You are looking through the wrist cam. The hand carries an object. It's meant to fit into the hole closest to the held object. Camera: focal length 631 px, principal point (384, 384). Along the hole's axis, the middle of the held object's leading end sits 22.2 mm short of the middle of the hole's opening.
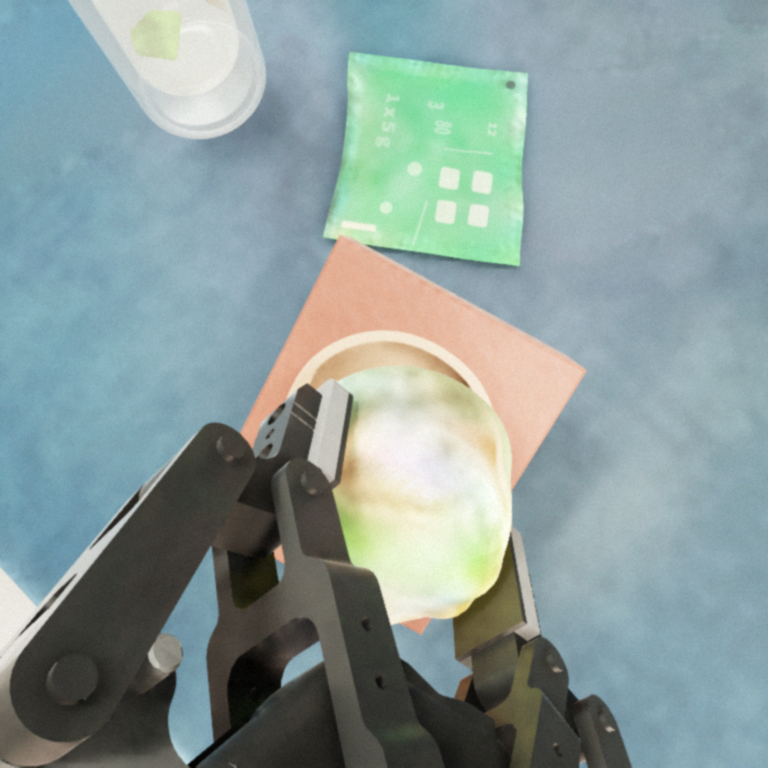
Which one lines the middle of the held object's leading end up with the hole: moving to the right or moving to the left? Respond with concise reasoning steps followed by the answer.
Leading end at (404, 445), hole at (387, 435)
Gap along the axis ≈ 22.2 mm
Pushed straight in, it lands at (406, 425)
Its miss has a component of 16.9 px to the right
Scale that way ≈ 2.98 px/mm
Offset = 16.9 / 2.98 = 5.7 mm
So: left
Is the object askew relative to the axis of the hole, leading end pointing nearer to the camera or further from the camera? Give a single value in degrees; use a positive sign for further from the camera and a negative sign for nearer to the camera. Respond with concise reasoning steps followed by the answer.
If it were straight, the object would be seen about 18° from end-on
It's seen about 41° from end-on
Its back end leans 41 - 18 = 23° further from the camera, so its leading end points nearer to the camera
So: -23
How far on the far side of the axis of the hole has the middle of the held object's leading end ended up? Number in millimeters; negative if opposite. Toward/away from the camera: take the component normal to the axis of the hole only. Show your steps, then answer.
Leading end at (404, 445), hole at (387, 435)
Gap along the axis ≈ 22.2 mm
Pushed straight in, it lands at (406, 425)
Its miss has a component of 12.7 px nearer to the camera
Scale that way ≈ 2.86 px/mm
Offset = 12.7 / 2.86 = 4.4 mm
So: -4.4
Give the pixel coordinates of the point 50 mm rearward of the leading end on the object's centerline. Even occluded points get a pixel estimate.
(389, 583)
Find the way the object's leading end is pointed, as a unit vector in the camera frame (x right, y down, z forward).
[0.09, -0.57, 0.82]
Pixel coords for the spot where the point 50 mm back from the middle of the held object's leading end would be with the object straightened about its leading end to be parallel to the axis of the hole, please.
(397, 513)
